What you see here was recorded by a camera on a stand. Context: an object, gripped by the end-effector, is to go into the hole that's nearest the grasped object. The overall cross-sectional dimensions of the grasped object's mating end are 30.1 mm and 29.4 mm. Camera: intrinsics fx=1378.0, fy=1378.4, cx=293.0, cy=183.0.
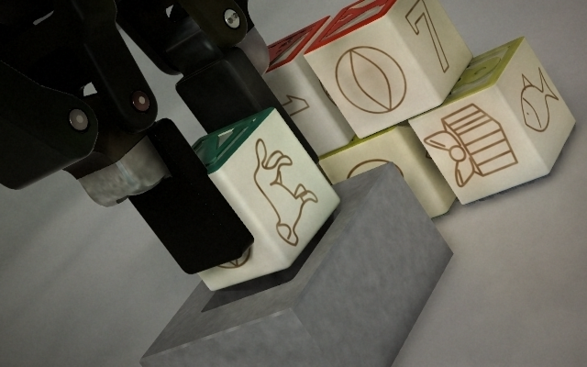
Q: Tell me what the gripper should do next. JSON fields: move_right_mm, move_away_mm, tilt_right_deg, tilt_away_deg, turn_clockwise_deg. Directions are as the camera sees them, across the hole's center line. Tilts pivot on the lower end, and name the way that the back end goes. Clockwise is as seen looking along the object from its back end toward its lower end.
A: {"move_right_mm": -3.2, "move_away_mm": -5.6, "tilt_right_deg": 0, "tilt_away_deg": 0, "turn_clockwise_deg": -5}
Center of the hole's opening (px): [271, 260]
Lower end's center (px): [276, 247]
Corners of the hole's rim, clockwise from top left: [252, 243], [342, 208], [293, 280], [199, 313]
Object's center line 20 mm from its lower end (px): [232, 185]
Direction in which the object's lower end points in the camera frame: [0.55, 0.79, 0.27]
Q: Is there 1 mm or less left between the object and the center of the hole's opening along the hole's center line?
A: Yes
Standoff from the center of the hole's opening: 0.3 mm
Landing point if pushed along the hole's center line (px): [277, 248]
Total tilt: 0°
